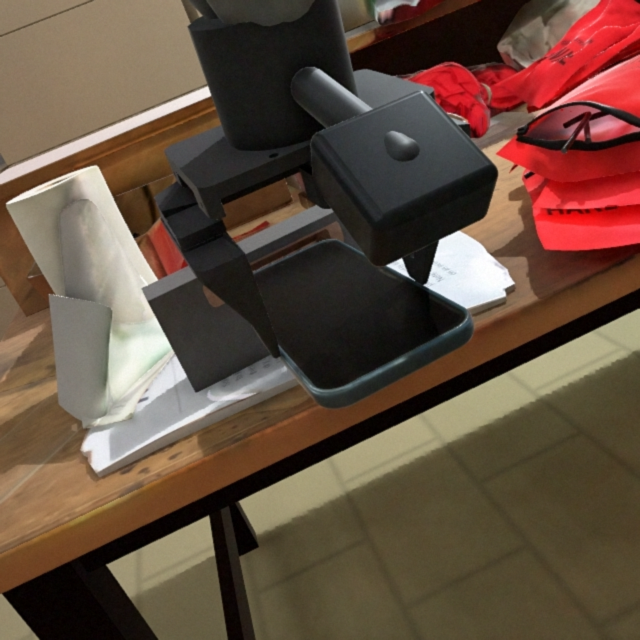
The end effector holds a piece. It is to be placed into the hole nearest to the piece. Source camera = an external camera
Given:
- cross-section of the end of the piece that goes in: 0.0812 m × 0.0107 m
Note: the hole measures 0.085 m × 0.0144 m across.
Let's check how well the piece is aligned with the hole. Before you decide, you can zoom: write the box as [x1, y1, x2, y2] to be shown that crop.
[110, 160, 450, 500]
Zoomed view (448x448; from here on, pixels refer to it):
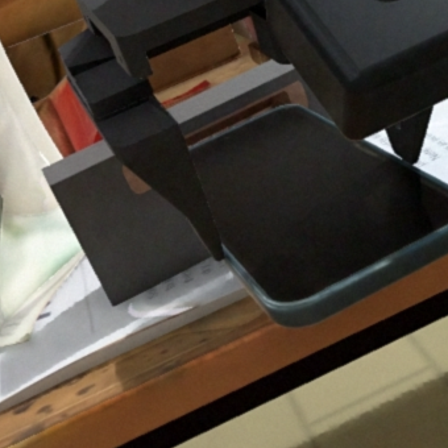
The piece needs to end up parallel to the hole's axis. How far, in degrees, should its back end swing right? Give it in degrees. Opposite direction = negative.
-0.7
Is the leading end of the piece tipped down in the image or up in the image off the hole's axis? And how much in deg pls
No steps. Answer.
up, 2.2°
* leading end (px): [224, 140]
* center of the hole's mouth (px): [218, 137]
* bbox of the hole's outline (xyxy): [139, 92, 292, 183]
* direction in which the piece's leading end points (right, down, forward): [-0.37, -0.32, 0.87]
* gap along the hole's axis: 8.6 mm
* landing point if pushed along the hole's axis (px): [219, 137]
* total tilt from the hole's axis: 2.3°
